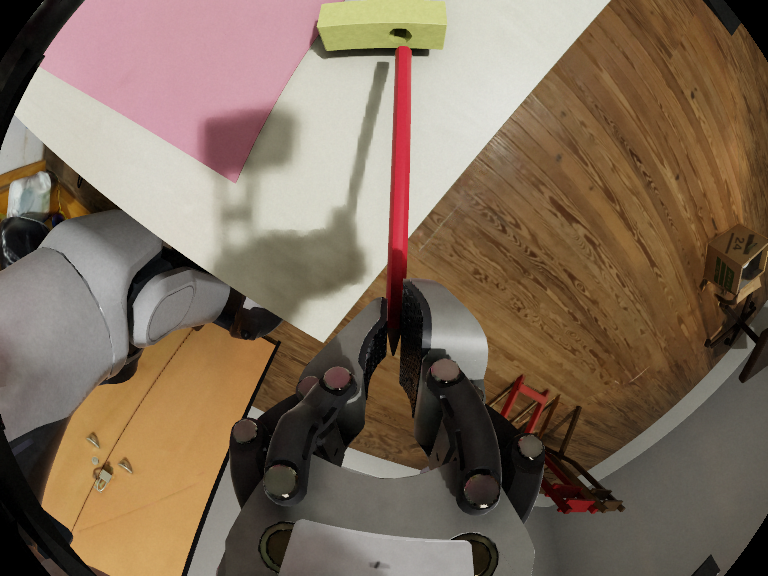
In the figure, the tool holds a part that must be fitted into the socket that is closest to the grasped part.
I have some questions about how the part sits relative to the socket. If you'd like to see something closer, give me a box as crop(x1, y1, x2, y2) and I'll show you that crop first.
crop(340, 0, 440, 100)
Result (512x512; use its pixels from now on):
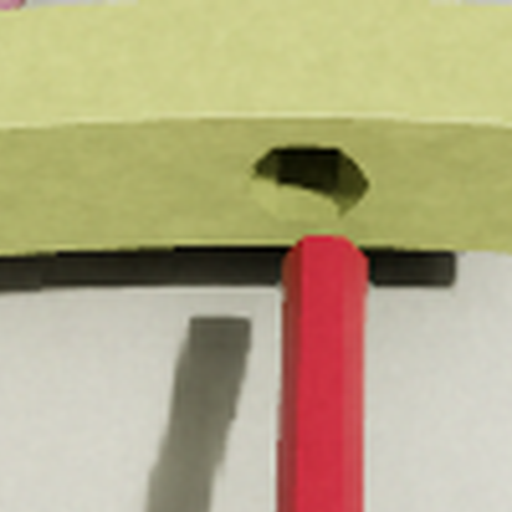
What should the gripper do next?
Shift the part 2 mm left. Then slide it straight in.
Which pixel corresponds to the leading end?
(325, 258)
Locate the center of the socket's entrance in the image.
(306, 183)
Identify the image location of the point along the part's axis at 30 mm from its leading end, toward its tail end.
(320, 473)
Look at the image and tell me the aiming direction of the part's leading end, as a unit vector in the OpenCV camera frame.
[0.04, -1.00, -0.03]
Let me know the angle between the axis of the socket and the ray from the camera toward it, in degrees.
46 degrees
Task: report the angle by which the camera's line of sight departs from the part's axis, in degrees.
48 degrees
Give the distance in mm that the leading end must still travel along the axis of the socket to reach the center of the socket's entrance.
10 mm
